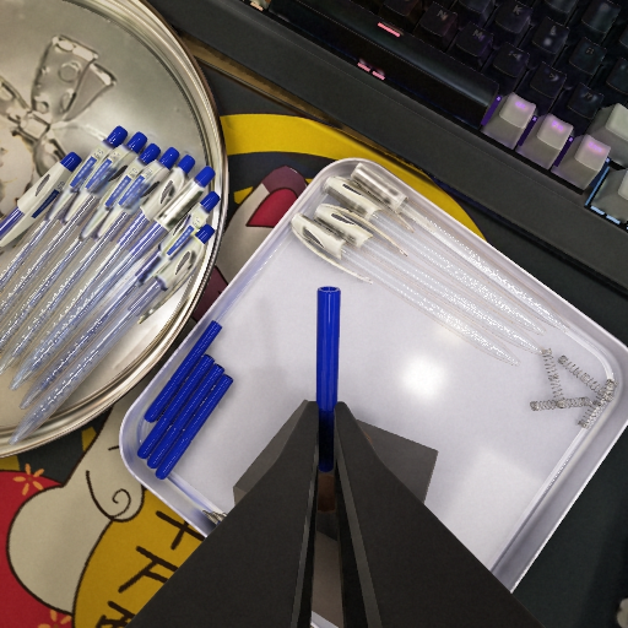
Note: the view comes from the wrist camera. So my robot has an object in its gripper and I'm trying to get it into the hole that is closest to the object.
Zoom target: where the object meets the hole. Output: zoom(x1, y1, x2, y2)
zoom(270, 390, 430, 550)
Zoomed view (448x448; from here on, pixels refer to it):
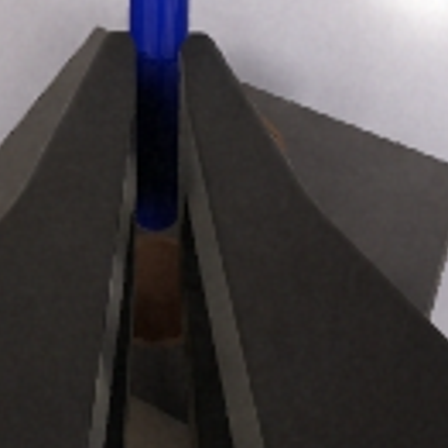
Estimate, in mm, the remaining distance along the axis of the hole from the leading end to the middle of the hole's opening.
8.3 mm
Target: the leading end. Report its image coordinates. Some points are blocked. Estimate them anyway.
[155, 217]
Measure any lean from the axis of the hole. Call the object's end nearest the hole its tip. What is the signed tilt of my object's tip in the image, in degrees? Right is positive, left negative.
2°
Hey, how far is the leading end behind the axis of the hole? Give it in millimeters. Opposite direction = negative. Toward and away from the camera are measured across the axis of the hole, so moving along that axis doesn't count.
2.6
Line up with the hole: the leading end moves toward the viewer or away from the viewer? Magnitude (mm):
2.6 mm toward
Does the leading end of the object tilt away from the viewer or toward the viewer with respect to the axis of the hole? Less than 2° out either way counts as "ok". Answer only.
toward
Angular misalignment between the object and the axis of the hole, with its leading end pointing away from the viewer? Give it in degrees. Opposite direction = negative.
-10
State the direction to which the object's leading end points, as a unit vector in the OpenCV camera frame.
[-0.01, 0.95, 0.32]
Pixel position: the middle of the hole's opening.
[153, 288]
